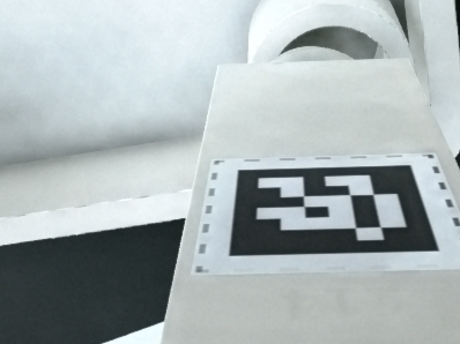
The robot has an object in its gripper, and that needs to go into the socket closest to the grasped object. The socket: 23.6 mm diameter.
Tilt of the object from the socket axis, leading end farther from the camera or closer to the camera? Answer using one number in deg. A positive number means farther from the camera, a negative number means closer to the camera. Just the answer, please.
5
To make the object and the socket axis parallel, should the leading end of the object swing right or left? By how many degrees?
0°
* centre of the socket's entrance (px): (331, 85)
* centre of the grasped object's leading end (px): (309, 95)
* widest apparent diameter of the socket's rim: 124 px
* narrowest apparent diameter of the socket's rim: 114 px
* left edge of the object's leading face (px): (257, 103)
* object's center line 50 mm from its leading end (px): (321, 217)
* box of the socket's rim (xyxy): [269, 26, 393, 141]
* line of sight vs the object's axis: 20°
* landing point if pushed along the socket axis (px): (308, 86)
